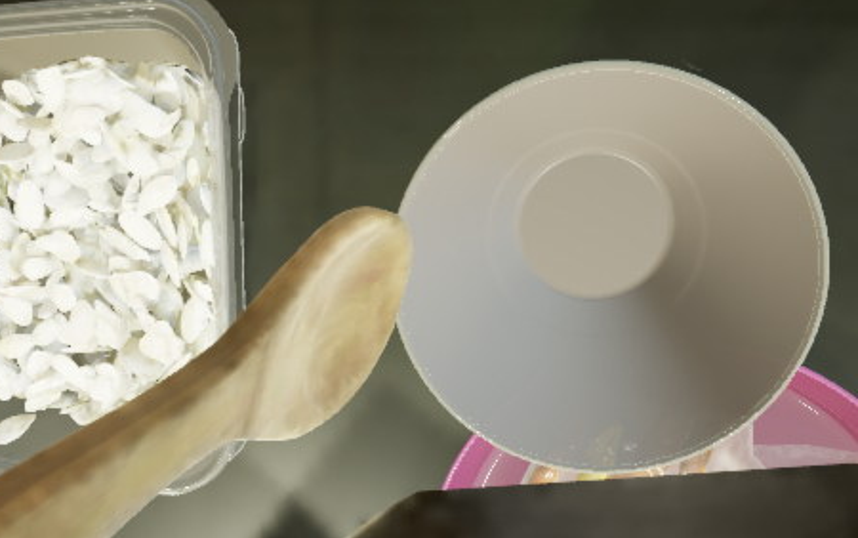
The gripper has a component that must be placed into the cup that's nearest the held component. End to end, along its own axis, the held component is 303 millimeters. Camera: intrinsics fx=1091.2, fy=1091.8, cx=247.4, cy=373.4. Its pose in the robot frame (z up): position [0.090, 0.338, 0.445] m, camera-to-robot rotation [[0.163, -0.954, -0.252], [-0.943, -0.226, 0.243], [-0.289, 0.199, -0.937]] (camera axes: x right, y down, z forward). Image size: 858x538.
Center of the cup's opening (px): [597, 274]
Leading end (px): [392, 289]
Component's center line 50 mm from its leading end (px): [334, 337]
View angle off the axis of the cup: 6.5°
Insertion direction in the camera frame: [0.29, -0.20, 0.94]
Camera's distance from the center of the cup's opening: 27.2 cm
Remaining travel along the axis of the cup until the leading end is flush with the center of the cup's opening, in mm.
Can't tell exactly from nearly end-on: about 0 to 20 mm. A side view would settle it.
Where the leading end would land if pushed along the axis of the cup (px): [397, 285]
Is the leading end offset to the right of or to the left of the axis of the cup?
Left
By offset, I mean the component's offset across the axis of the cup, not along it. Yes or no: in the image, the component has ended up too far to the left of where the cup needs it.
Yes
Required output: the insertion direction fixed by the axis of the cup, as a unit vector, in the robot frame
[0.00, 0.00, -1.00]
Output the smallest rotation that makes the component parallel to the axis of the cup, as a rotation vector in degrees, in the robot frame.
[3, 5, 0]
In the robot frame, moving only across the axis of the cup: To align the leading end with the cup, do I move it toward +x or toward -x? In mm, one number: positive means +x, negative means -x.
12
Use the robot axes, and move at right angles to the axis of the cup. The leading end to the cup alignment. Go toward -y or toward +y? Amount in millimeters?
-y, 46 mm
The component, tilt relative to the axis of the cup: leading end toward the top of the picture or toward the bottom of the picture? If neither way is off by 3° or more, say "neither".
Up
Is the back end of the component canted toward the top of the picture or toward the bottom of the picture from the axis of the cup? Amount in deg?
Down, 4.0°
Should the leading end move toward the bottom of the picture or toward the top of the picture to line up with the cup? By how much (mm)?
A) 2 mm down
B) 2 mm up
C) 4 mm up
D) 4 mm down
C
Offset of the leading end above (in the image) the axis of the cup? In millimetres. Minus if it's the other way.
-4
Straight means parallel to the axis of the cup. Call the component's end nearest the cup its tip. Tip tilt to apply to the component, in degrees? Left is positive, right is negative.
+4.0°
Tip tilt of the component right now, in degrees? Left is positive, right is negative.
-4.0°
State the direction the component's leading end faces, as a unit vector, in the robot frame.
[0.08, -0.06, -1.00]
